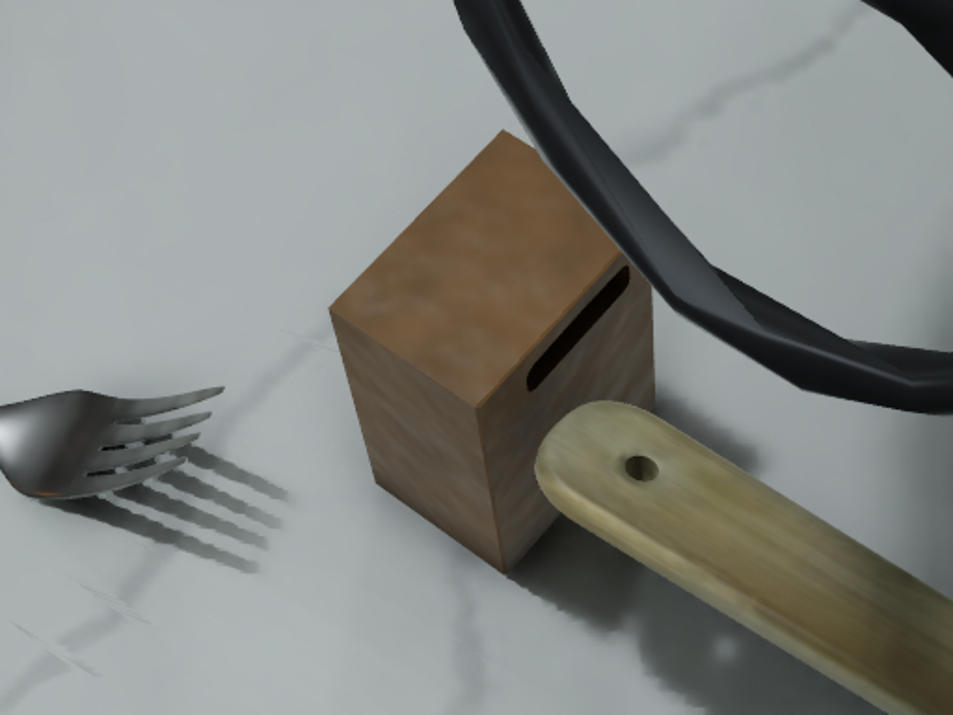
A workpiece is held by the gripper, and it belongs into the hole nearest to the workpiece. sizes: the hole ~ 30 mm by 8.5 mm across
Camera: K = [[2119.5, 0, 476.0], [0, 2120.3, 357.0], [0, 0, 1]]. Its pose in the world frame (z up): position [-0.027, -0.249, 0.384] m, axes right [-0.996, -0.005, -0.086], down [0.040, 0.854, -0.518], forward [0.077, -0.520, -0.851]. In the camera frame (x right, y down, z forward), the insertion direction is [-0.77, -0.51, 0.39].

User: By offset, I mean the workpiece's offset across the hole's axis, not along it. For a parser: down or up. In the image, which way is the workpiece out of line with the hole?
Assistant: down

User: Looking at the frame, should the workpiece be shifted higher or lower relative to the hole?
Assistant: Higher

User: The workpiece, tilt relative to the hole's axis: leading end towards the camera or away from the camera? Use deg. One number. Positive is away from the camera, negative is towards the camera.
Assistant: -4.9

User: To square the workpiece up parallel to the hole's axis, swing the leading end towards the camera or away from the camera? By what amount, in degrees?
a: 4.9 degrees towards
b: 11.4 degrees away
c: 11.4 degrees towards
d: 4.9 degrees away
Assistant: d

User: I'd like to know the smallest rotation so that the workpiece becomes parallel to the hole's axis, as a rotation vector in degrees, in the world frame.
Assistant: [3, 3, -3]

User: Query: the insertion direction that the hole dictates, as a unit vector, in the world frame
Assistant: [0.77, -0.64, 0.00]

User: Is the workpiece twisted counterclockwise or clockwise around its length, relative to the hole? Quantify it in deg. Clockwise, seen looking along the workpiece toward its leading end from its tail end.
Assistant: Clockwise, 18.6 degrees
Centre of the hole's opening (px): x=579, y=327
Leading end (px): x=555, y=428
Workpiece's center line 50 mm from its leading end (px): x=789, y=578
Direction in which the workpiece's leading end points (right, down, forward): [-0.80, -0.51, 0.31]
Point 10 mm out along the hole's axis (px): x=622, y=355
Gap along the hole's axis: 6 mm
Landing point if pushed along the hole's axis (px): x=527, y=410
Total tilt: 5.0 degrees
